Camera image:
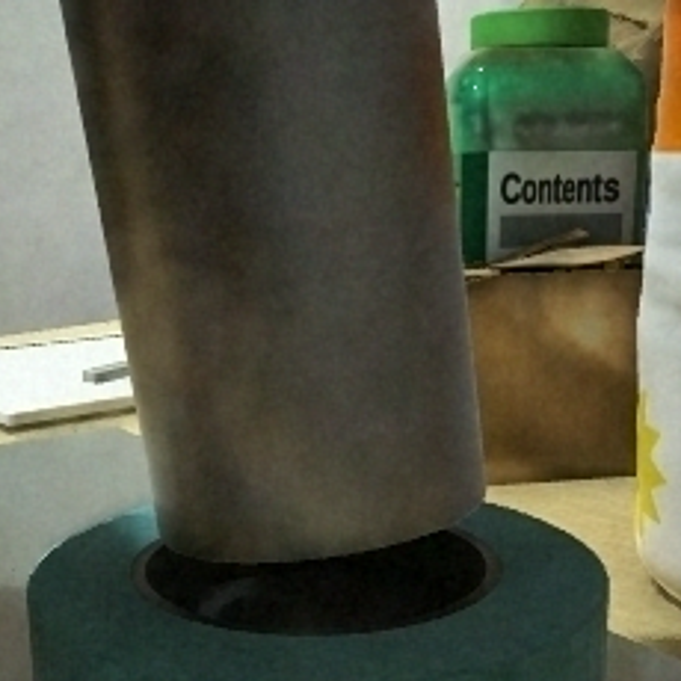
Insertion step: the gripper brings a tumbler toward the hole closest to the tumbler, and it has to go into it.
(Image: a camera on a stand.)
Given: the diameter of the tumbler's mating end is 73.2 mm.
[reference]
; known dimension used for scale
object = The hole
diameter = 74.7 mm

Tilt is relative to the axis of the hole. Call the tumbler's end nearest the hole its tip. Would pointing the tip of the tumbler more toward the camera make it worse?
Yes

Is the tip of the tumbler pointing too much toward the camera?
Yes

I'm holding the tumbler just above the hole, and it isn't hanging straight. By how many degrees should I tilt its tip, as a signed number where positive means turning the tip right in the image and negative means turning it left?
-7°

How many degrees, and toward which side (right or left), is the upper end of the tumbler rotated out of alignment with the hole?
7° to the left

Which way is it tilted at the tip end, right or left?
right

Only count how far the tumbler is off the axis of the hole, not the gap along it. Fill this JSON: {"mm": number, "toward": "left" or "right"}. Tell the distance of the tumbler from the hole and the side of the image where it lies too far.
{"mm": 1.9, "toward": "right"}

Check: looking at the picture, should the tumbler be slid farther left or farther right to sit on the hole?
Farther left

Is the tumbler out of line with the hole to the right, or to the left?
right

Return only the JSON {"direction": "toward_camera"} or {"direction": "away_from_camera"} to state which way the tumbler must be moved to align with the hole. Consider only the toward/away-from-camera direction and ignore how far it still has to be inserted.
{"direction": "toward_camera"}

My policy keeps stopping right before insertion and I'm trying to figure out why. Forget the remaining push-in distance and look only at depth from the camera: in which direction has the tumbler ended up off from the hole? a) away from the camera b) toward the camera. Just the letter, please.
a

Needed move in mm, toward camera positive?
3.9 mm
